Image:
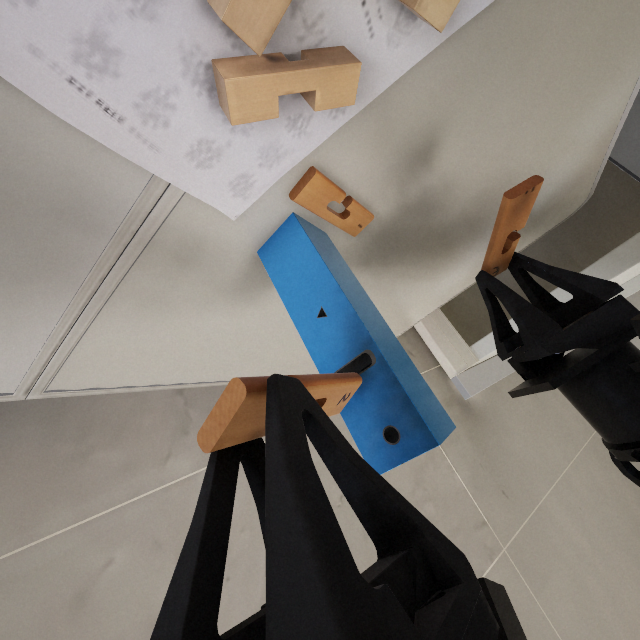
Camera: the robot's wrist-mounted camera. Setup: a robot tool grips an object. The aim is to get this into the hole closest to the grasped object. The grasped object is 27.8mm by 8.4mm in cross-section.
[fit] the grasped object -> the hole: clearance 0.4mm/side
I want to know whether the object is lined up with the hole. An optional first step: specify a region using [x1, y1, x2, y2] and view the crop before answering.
[220, 270, 450, 500]
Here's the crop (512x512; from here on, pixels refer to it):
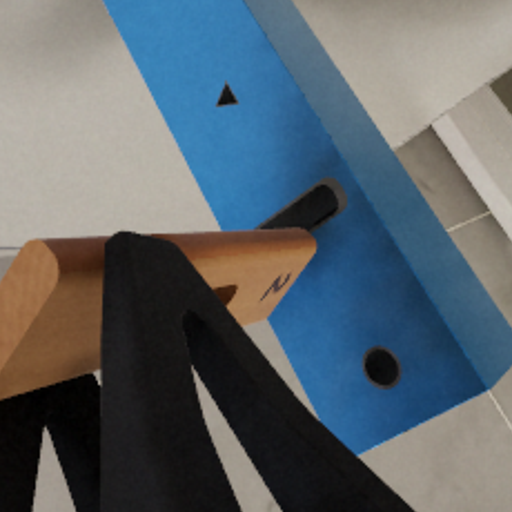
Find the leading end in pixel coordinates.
(279, 274)
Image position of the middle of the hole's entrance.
(297, 219)
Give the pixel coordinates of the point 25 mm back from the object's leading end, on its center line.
(231, 283)
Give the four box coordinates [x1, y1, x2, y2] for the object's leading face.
[243, 229, 316, 320]
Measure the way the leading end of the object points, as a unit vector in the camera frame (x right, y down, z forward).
[0.50, 0.13, 0.85]
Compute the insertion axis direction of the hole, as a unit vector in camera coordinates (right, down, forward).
[0.55, 0.10, 0.83]
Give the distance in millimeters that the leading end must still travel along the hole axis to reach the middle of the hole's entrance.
21.7 mm
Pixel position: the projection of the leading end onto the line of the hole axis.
(259, 222)
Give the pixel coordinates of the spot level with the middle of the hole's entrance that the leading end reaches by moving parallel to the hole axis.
(315, 267)
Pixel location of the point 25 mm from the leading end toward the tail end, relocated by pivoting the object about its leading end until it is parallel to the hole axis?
(226, 286)
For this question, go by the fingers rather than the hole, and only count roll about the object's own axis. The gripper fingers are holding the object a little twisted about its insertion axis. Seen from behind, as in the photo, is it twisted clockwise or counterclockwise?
Counterclockwise
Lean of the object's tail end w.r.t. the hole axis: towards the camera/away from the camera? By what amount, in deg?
3° towards
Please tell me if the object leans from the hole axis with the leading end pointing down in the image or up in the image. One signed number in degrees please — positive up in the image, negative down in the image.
-1
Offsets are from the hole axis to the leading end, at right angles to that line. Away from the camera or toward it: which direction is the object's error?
Toward the camera.
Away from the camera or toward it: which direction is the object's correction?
Away from the camera.
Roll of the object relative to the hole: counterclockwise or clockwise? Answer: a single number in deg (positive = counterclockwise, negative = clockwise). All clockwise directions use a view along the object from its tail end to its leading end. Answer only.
19
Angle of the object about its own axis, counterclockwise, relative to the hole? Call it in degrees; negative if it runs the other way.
19
